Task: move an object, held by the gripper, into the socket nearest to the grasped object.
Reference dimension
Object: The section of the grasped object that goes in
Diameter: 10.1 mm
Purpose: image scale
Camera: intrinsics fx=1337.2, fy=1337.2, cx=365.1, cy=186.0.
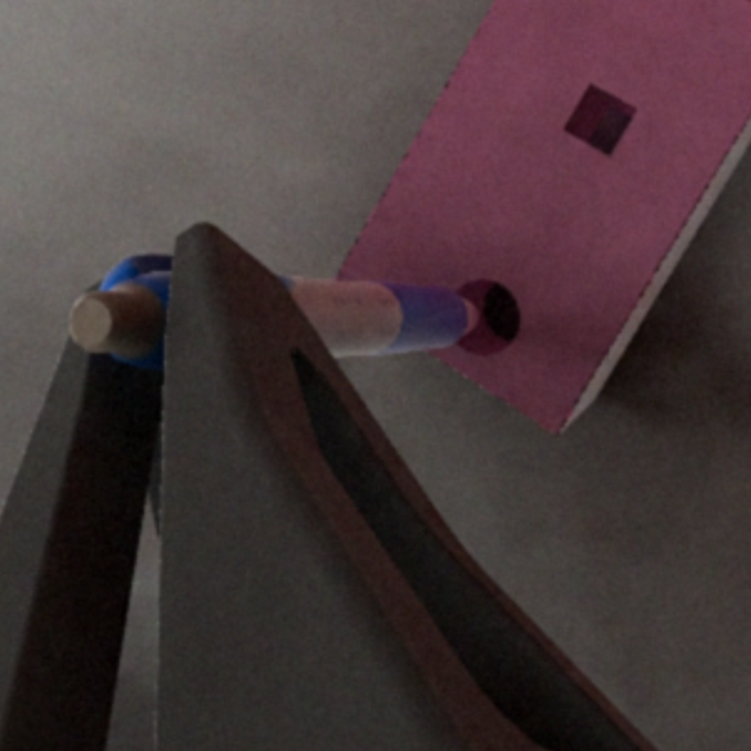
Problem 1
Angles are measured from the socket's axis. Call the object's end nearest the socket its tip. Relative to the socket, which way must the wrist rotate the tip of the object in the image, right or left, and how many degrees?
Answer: Left, 2 degrees
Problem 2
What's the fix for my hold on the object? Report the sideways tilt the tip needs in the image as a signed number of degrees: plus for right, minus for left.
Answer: -2°
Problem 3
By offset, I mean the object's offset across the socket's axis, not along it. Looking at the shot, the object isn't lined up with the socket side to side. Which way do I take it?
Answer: Right
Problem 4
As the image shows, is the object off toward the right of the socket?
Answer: No
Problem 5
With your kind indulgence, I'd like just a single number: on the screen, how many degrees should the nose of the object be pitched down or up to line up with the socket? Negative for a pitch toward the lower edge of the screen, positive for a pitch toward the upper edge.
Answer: +3°
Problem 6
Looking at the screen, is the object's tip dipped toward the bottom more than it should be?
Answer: Yes
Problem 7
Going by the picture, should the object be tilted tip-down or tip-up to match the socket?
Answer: tip-up
